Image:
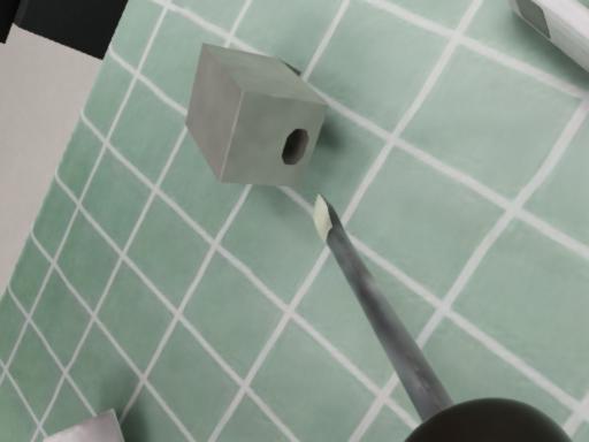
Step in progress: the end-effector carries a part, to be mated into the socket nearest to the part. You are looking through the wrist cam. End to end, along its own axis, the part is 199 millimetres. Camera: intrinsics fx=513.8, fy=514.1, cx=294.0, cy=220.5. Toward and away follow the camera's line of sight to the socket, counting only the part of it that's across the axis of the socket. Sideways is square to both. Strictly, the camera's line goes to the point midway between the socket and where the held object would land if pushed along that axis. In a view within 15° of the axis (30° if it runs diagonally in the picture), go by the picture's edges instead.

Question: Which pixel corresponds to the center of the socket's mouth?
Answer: (295, 147)

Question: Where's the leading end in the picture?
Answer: (316, 204)

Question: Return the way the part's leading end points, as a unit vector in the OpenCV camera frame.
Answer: [-0.16, -0.36, 0.92]

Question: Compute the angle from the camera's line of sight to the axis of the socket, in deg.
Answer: 37.4°

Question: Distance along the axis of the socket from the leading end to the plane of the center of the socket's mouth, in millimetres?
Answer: 21 mm

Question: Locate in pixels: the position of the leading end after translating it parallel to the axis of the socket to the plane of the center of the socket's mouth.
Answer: (290, 171)

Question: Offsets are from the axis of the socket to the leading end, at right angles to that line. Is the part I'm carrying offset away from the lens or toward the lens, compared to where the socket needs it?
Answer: It's offset away from the lens.

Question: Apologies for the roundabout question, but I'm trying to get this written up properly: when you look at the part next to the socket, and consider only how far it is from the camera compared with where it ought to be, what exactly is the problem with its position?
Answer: It's too far from the camera

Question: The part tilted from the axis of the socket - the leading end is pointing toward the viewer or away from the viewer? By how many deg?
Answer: away, 21.3°

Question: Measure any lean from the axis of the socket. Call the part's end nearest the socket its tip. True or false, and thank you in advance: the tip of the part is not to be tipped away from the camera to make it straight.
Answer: True

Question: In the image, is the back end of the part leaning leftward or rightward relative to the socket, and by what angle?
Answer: Leftward, 2.5°

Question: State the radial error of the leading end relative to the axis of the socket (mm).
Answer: 9 mm
